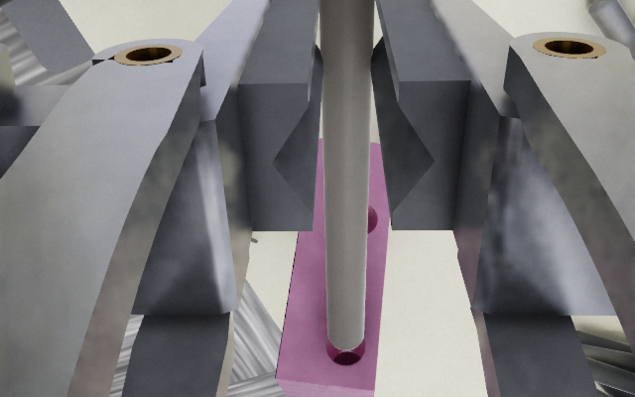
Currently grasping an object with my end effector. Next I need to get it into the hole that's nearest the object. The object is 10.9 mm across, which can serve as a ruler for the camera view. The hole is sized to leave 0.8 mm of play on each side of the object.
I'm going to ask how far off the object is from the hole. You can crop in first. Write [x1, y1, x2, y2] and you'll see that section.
[290, 227, 460, 397]
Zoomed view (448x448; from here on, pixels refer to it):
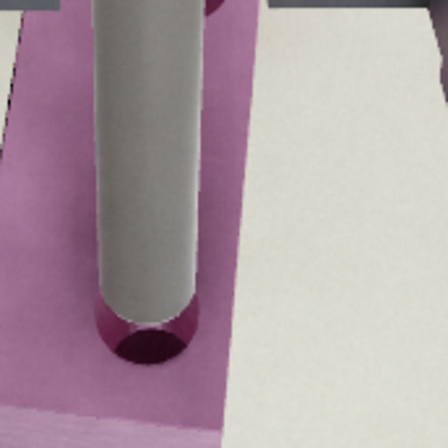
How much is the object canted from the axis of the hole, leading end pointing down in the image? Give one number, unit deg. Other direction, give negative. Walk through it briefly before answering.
Leading end at [147, 292]
30 mm back along its center line: [147, 102]
If it were straight, that would be at [140, 220]
The difference has a component of 127.4 px up in the image
At about 9.64 px/mm, that's 127.4 / 9.64 = 13.2 mm
Its rear end leans asin(13.2 / 30) = 26° that way, so its leading end points down in the image
Answer: 26
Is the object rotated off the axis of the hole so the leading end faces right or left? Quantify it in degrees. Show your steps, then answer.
Leading end at [147, 292]
30 mm back along its center line: [147, 102]
If it were straight, that would be at [140, 220]
The difference has a component of 8.8 px right
At about 9.96 px/mm, that's 8.8 / 9.96 = 0.9 mm
Its rear end leans asin(0.9 / 30) = 2° that way, so its leading end points left
Answer: Left, 2°
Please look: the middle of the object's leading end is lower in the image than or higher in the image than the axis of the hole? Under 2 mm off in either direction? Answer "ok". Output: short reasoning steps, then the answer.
Leading end at [147, 292], hole at [146, 311]
Gap along the axis ≈ 6.6 mm
Pushed straight in, it lands at [148, 305]
Its miss has a component of 5.5 px up in the image
Scale that way ≈ 8.52 px/mm
Offset = 5.5 / 8.52 = 0.6 mm
Answer: ok
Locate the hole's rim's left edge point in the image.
[94, 311]
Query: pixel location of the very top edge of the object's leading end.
[145, 255]
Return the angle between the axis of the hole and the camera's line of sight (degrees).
13°
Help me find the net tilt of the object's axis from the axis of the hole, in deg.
26°
